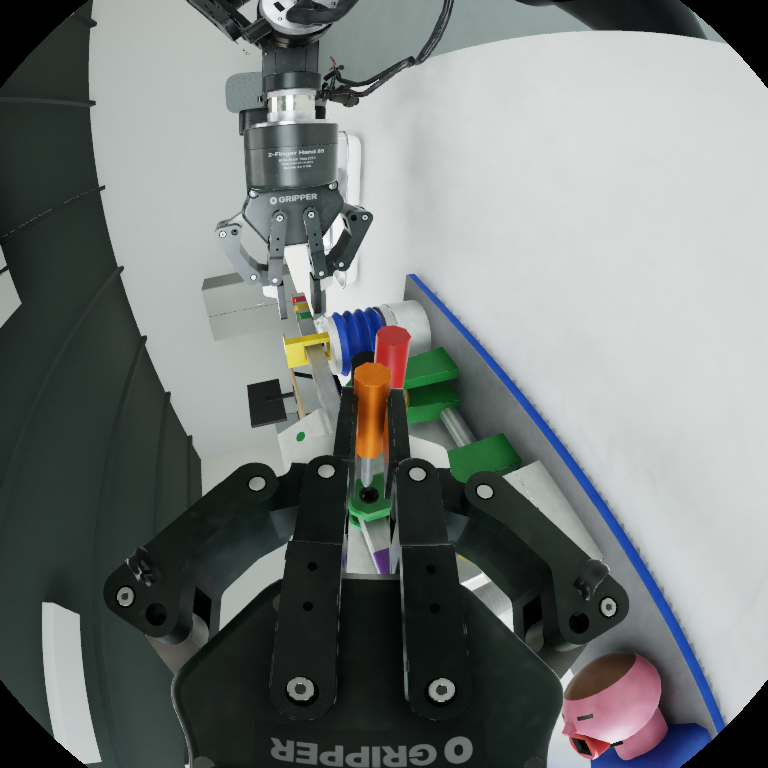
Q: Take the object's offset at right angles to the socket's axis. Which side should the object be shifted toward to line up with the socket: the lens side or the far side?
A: the lens side
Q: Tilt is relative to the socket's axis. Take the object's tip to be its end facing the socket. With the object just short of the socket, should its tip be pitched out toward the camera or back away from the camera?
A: Back away from the camera
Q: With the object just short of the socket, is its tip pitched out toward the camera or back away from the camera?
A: Out toward the camera
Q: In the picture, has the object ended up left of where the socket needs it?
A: Yes
